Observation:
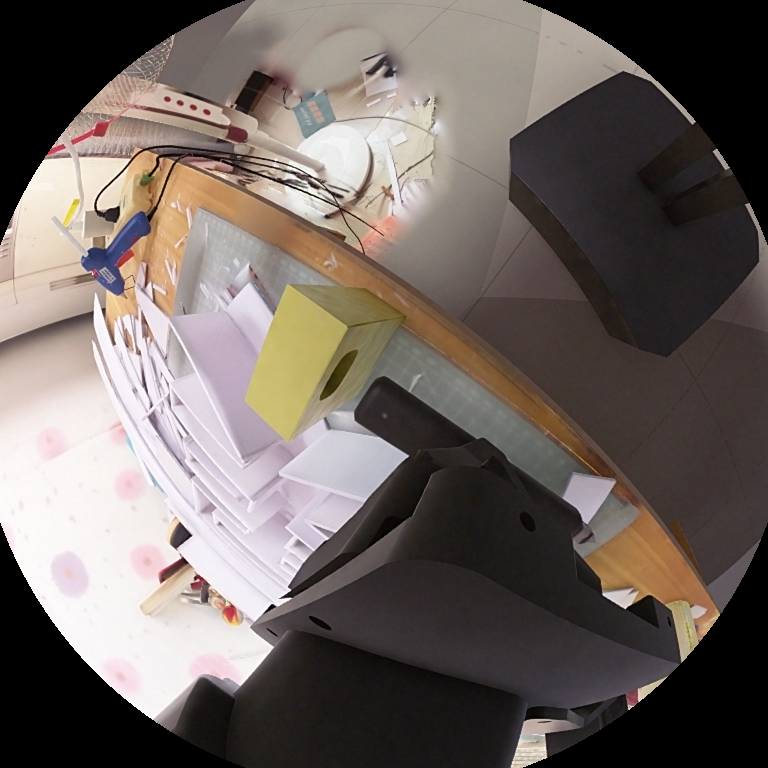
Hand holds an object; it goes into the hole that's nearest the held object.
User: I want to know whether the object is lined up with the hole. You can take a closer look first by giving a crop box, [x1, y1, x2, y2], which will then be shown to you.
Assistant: [290, 300, 450, 460]
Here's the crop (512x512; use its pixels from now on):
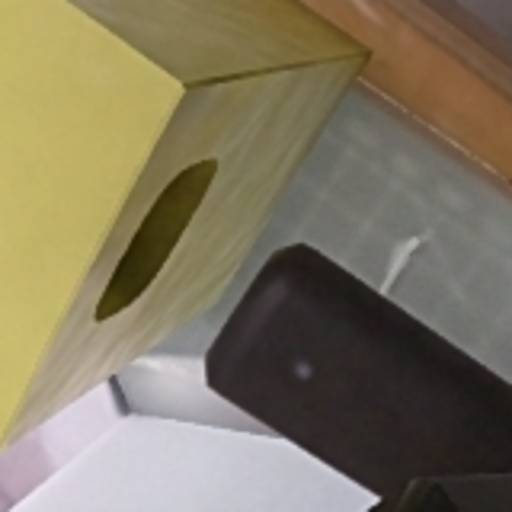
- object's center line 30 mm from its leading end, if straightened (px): [413, 440]
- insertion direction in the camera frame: [-0.79, -0.60, 0.13]
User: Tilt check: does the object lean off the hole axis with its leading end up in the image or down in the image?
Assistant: down
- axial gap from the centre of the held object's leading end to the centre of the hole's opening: 13.2 mm
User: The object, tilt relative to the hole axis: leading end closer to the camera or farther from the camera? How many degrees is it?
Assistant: closer, 8°
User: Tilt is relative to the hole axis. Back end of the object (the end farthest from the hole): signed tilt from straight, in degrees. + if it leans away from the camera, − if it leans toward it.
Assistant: 8°
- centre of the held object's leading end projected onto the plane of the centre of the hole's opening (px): [165, 246]
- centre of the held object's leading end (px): [238, 304]
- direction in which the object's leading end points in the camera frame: [-0.83, -0.56, 0.00]
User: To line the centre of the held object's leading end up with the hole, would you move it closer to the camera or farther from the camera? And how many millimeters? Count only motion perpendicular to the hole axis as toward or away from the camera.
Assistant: closer, 5.3 mm
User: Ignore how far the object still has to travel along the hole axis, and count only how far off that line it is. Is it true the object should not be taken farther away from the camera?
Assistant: Yes
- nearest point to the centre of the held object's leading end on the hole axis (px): [232, 301]
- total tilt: 9°
